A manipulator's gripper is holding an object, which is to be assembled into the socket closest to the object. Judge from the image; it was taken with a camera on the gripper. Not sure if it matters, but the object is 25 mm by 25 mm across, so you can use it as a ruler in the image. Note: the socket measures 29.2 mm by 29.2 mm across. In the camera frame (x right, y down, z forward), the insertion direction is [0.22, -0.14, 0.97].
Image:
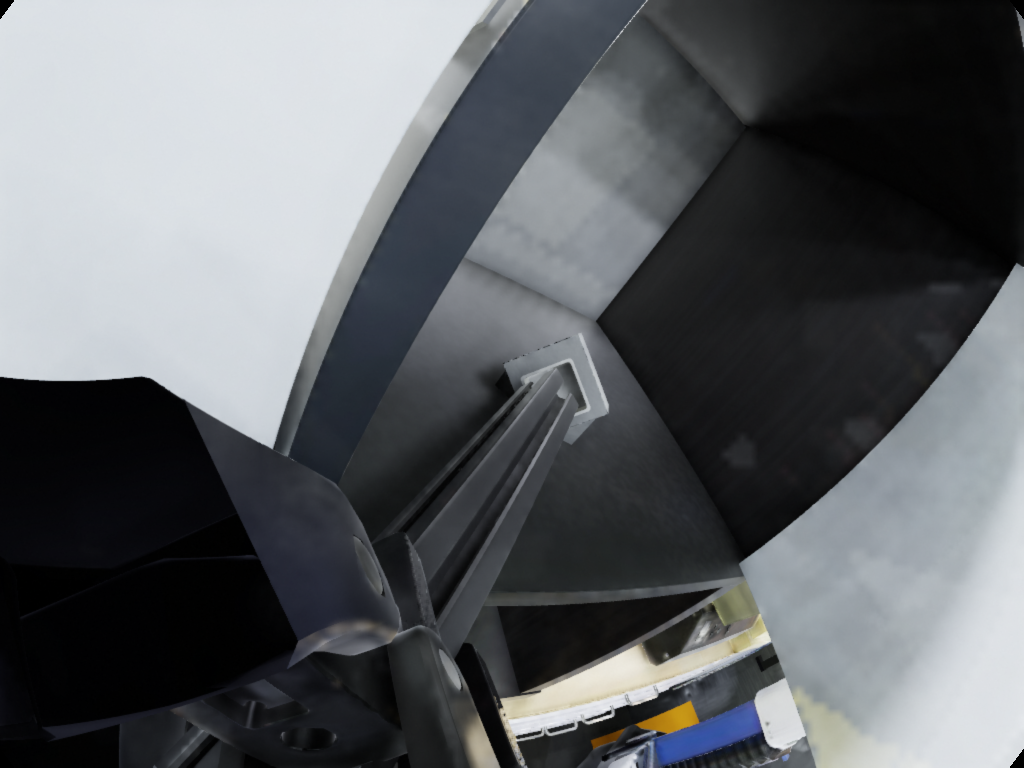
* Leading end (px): [548, 397]
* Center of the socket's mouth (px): [555, 393]
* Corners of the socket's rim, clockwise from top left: [523, 378], [569, 361], [587, 408], [541, 424]
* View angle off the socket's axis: 12 deg
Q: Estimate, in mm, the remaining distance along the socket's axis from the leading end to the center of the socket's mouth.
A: Can't tell exactly from nearly end-on: roughly 10 to 36 mm. A side view would help.
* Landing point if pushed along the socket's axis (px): [552, 393]
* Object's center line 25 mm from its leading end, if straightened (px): [541, 405]
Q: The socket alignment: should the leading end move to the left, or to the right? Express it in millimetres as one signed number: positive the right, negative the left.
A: 2
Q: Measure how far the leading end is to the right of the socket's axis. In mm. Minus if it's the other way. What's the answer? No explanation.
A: -2
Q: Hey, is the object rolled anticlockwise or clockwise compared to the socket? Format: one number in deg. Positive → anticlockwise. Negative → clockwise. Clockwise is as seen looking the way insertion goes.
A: 9
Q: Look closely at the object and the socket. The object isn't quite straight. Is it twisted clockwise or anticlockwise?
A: anticlockwise
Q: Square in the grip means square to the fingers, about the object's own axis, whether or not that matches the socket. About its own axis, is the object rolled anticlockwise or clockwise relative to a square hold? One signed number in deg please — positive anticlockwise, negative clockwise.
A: 10
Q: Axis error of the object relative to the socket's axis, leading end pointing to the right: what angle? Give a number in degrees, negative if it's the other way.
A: 4
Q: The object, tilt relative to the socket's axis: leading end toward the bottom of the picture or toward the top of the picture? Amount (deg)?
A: Up, 8 deg
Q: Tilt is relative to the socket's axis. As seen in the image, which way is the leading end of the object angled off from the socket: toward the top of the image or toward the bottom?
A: top
